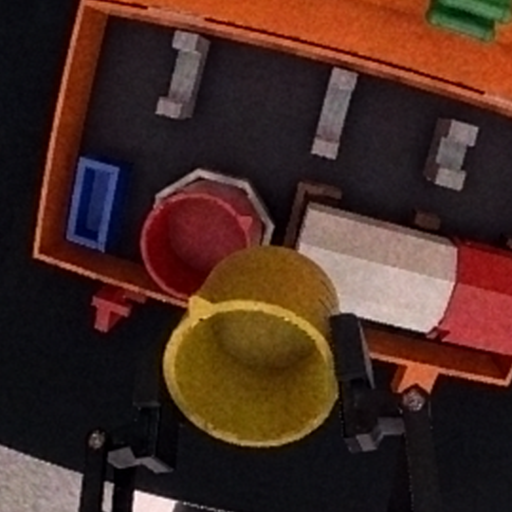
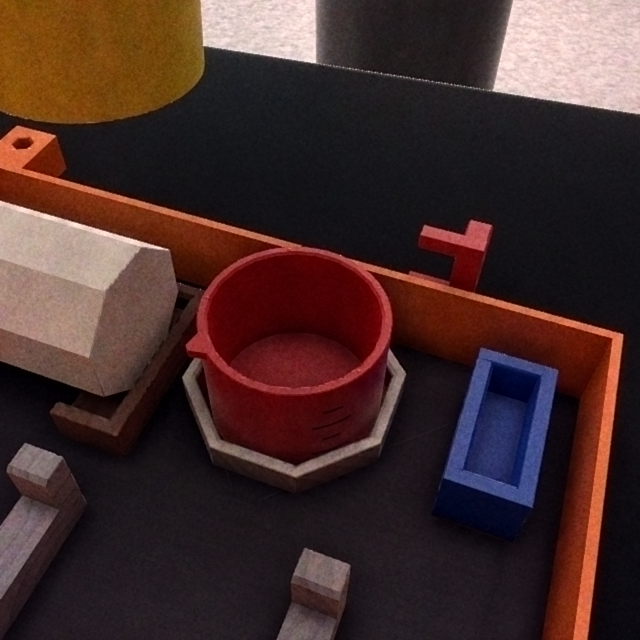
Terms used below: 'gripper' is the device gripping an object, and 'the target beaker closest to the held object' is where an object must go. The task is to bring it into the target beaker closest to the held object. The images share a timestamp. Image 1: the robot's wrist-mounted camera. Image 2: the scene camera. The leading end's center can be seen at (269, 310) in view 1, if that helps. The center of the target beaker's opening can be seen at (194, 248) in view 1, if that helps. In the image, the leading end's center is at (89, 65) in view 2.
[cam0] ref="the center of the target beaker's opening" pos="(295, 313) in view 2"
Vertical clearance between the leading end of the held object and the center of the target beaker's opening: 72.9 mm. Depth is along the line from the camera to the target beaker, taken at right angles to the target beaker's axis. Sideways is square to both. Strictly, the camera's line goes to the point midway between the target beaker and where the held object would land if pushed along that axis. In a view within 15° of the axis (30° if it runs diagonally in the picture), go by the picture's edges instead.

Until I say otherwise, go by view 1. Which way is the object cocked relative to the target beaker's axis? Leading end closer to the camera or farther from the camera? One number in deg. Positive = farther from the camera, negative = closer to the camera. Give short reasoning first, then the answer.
Leading end at (269, 310)
30 mm back along its center line: (256, 355)
If it were straight, that would be at (259, 349)
The difference has a component of 7.1 px farther from the camera
At about 3.07 px/mm, that's 7.1 / 3.07 = 2.3 mm
Its tail end leans asin(2.3 / 30) = 4° that way, so its leading end points closer to the camera
Answer: -4
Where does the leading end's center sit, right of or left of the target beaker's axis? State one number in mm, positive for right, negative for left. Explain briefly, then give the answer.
Leading end at (269, 310), target beaker at (194, 248)
Gap along the axis ≈ 72.9 mm
Pushed straight in, it lands at (283, 253)
Its miss has a component of 79.9 px right
Scale that way ≈ 2.09 px/mm
Offset = 79.9 / 2.09 = 38.2 mm
Answer: 38.2
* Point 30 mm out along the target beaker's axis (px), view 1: (179, 266)
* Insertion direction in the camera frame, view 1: [0.12, -0.15, 0.98]
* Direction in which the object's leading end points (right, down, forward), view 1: [0.15, -0.22, 0.96]
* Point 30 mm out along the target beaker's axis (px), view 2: (294, 236)
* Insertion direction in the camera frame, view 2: [-0.02, 0.65, 0.76]
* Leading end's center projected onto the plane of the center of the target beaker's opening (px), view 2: (147, 297)
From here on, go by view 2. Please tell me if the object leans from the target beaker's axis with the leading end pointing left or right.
Left
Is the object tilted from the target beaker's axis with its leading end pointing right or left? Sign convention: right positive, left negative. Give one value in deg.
-3
